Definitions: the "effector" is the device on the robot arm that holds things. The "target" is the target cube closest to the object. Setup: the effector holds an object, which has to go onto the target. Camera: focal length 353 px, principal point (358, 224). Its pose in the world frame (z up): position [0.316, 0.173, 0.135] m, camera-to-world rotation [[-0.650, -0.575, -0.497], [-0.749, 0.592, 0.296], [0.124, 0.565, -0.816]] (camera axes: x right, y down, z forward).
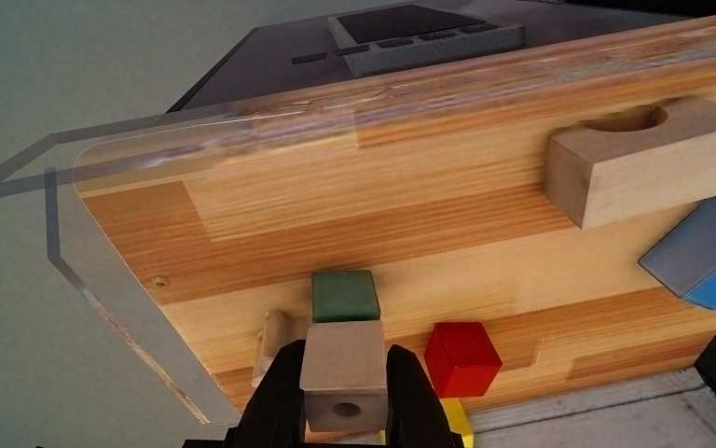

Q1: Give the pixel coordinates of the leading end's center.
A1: (348, 343)

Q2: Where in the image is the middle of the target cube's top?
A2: (346, 338)

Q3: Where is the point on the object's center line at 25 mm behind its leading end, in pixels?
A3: (346, 401)

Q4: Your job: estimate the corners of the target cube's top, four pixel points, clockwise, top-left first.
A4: (312, 318), (381, 314), (375, 356), (313, 361)

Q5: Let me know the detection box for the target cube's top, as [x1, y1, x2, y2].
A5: [312, 314, 381, 361]

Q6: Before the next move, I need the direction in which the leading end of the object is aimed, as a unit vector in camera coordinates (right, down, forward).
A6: [0.01, -0.57, 0.82]

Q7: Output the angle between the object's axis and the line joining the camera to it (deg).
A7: 53°

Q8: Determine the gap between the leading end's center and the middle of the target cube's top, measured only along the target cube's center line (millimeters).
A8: 5.1 mm

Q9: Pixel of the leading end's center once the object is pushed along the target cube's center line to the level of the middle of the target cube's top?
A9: (347, 333)

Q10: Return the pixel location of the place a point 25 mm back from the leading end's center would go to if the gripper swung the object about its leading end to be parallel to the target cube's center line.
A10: (355, 401)

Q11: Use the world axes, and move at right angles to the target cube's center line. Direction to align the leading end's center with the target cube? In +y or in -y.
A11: +y

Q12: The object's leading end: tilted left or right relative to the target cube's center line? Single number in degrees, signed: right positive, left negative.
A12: +8

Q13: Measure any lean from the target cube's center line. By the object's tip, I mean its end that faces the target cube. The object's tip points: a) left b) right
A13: b

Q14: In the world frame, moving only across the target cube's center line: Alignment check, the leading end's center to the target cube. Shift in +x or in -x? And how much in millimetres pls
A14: -x, 2.1 mm

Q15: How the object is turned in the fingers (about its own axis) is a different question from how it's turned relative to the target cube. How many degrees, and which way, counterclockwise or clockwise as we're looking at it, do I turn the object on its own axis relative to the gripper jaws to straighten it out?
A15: 7 degrees clockwise

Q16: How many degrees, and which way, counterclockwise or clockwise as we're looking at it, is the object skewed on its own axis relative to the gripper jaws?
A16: 7 degrees counterclockwise

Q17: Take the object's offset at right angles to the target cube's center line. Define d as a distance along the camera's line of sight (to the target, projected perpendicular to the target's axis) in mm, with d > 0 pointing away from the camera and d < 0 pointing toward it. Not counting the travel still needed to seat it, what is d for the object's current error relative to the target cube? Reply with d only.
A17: -3.3

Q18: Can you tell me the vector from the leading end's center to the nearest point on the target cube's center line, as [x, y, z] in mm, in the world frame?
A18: [-2.1, 2.6, 0.0]

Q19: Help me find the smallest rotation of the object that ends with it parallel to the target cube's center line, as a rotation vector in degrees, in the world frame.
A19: [6, -5, 0]

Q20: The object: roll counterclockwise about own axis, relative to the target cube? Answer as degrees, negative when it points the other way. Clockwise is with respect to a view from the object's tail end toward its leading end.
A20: +8

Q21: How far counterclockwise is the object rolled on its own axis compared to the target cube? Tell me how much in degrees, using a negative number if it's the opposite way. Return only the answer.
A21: +8

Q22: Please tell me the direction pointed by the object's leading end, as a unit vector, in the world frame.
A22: [-0.09, -0.10, -0.99]
